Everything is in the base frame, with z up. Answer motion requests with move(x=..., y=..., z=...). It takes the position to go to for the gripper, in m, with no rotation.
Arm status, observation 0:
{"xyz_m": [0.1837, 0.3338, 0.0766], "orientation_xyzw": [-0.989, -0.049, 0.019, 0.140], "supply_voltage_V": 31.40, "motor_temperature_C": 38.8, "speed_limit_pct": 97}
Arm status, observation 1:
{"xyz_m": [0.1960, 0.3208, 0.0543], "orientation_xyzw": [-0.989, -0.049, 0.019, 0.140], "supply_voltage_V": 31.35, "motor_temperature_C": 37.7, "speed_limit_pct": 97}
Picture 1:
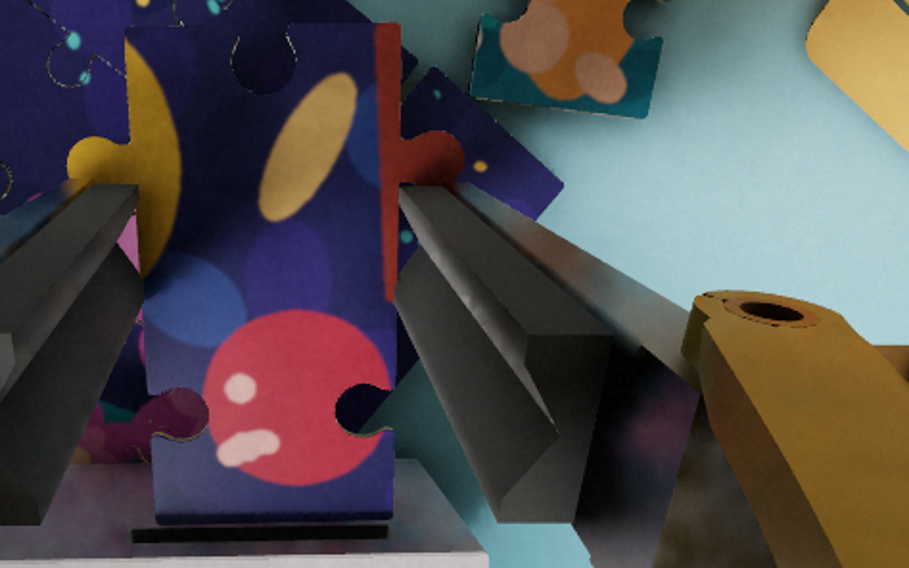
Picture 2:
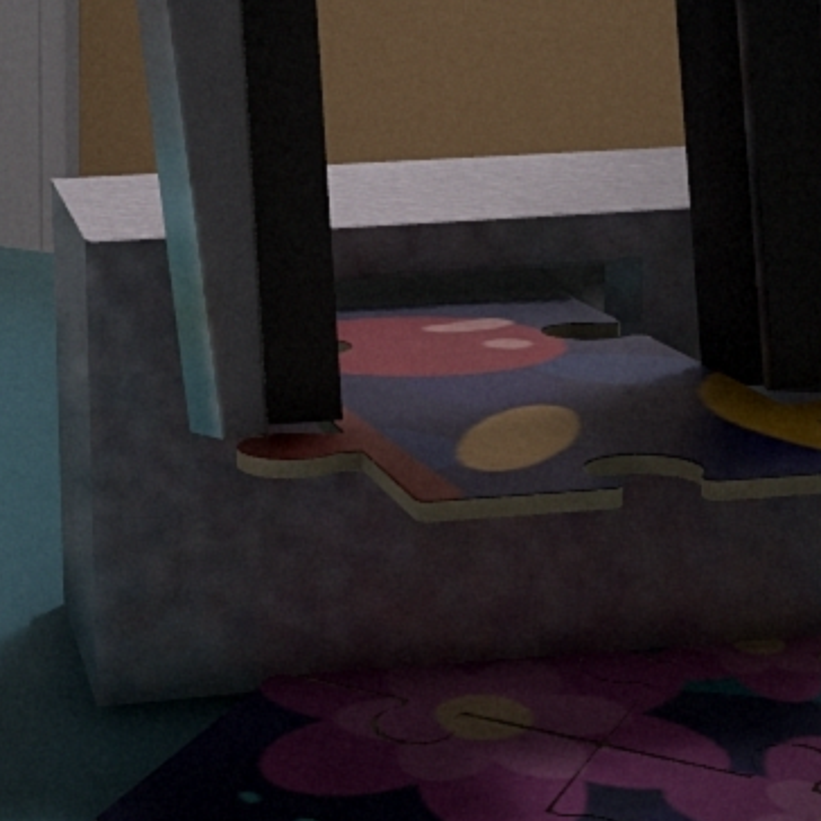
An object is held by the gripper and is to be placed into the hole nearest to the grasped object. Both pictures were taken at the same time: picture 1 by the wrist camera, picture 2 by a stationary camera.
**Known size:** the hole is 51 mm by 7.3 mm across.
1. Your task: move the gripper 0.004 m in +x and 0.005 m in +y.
move(x=0.2000, y=0.3258, z=0.0543)
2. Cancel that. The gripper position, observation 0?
[0.1837, 0.3338, 0.0766]
